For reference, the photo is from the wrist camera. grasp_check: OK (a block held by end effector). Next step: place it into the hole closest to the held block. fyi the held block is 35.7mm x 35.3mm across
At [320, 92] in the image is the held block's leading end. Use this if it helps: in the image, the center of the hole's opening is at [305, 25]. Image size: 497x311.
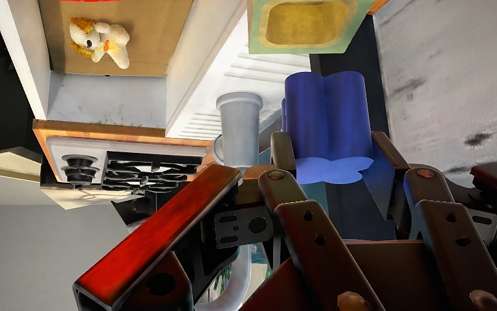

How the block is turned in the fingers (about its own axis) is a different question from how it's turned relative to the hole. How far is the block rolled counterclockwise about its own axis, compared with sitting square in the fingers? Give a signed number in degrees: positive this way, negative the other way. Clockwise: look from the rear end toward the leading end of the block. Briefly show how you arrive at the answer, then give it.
Across its leading end, its midline runs from [282, 92] to [358, 92]
Square in the fingers, that would run from [282, 92] to [358, 91]
So it's rolled about 1° clockwise
Final answer: -1
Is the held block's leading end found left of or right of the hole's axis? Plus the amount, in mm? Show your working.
Leading end at [320, 92], hole at [305, 25]
Gap along the axis ≈ 35.0 mm
Pushed straight in, it lands at [314, 25]
Its miss has a component of 9.6 px right
Scale that way ≈ 2.08 px/mm
Offset = 9.6 / 2.08 = 4.6 mm
Final answer: 4.6 mm right
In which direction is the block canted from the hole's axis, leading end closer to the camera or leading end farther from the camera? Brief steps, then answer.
Leading end at [320, 92]
30 mm back along its center line: [325, 151]
If it were straight, that would be at [325, 154]
The difference has a component of 2.2 px closer to the camera
At about 0.51 px/mm, that's 2.2 / 0.51 = 4.3 mm
Its rear end leans asin(4.3 / 30) = 8° that way, so its leading end points farther from the camera
Final answer: farther
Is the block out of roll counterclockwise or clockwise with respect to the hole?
counterclockwise
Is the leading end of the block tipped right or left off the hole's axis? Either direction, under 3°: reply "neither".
neither
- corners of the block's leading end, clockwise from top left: [285, 71], [368, 70], [349, 110], [280, 110]
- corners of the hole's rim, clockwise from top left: [271, 1], [354, 1], [332, 44], [264, 44]
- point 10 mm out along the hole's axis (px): [306, 43]
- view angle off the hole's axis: 59°
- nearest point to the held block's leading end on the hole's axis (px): [310, 91]
